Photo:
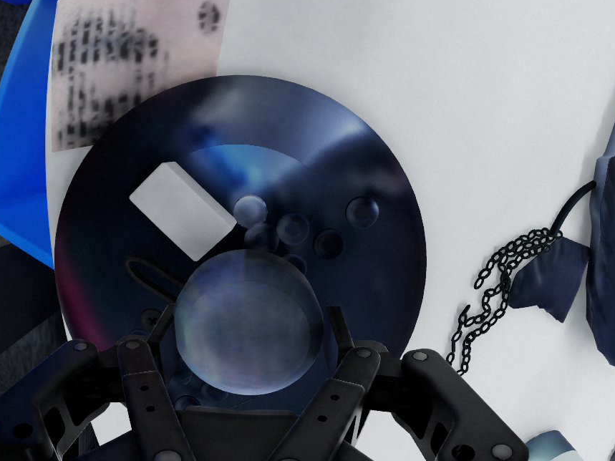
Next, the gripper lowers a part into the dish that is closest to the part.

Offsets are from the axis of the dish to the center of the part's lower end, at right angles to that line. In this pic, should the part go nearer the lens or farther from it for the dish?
Farther
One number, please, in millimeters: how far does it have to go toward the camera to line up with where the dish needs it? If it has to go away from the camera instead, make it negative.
-14 mm
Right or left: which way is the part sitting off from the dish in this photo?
right
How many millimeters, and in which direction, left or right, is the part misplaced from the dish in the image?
12 mm, right
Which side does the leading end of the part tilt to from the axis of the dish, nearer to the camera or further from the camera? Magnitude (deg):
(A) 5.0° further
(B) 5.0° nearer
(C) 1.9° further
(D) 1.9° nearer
C
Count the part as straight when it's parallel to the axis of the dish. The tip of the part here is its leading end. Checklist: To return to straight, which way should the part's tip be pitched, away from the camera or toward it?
The tip should be pitched 1.9° toward the camera.
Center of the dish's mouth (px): (227, 302)
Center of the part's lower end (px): (248, 315)
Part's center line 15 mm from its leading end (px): (246, 329)
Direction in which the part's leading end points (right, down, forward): [-0.02, -0.07, 1.00]
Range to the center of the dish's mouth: 20.9 cm
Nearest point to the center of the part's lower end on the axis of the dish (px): (217, 332)
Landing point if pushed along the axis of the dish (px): (254, 286)
